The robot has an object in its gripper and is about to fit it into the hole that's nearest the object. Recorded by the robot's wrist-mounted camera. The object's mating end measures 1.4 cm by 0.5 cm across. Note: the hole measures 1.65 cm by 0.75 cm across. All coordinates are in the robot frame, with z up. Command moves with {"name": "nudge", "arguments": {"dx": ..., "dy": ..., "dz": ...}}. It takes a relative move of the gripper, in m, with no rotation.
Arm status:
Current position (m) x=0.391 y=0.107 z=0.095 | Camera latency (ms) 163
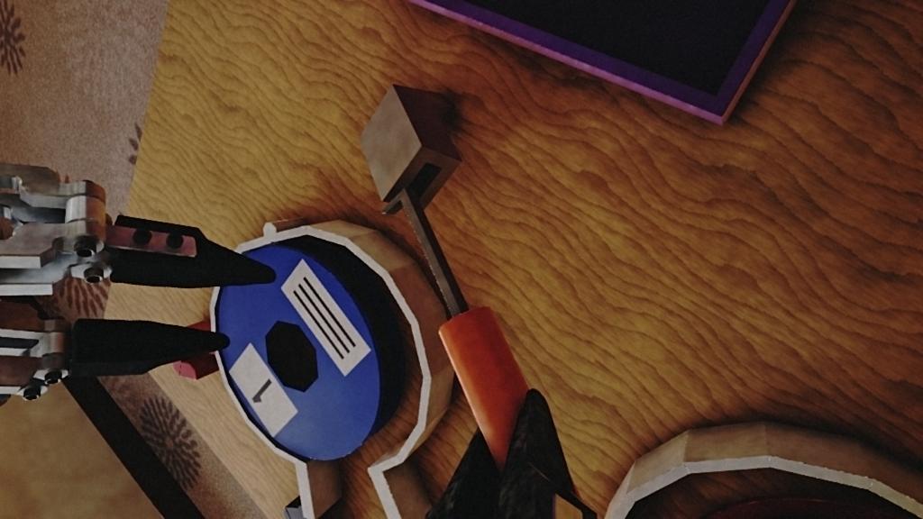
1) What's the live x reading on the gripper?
0.391 m

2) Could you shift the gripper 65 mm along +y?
{"name": "nudge", "arguments": {"dx": 0.000, "dy": 0.065, "dz": 0.000}}
